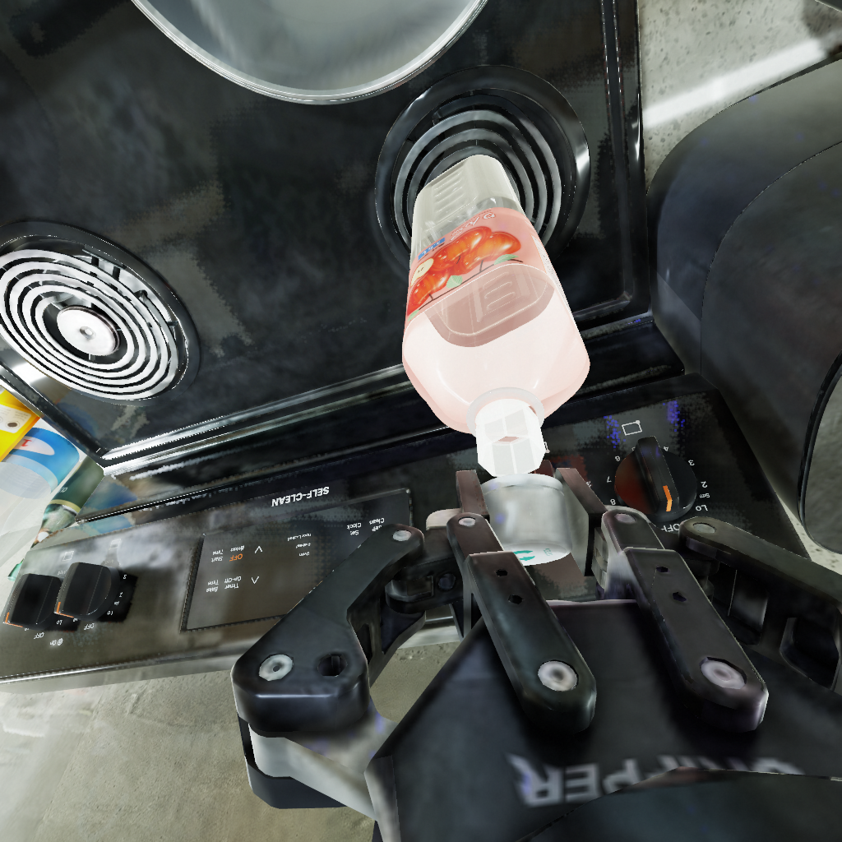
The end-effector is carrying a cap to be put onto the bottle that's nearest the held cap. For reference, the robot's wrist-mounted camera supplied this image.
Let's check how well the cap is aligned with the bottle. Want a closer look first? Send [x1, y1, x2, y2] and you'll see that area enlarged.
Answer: [440, 380, 650, 590]
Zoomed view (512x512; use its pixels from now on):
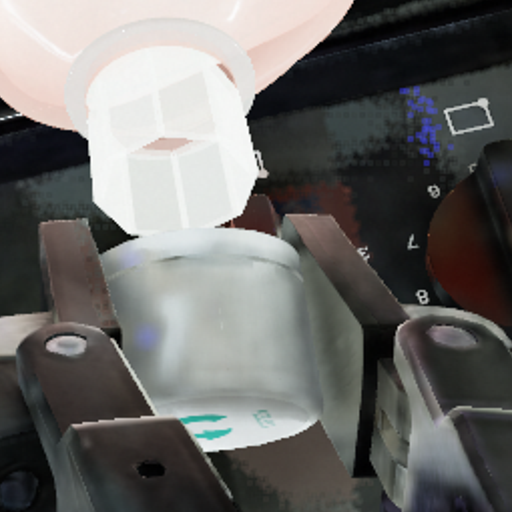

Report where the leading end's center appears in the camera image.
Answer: (190, 270)

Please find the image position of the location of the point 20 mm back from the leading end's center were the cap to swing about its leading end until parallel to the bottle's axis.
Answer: (211, 386)

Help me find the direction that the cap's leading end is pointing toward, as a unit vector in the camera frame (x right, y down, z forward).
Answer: [-0.02, -0.85, 0.53]

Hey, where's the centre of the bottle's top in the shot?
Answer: (174, 187)

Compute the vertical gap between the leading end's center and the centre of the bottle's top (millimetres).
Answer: 17.0 mm

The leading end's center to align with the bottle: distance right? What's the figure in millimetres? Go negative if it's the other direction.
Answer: -0.4

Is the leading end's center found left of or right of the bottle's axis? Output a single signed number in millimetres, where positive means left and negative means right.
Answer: -0.4

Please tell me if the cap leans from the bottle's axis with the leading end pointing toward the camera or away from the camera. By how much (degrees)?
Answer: Toward, 15 degrees

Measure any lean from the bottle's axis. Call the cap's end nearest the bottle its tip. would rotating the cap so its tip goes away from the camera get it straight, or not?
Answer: yes

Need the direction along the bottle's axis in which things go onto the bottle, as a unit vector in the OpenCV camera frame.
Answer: [0.02, -0.68, 0.74]

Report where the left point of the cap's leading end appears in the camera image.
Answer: (85, 281)
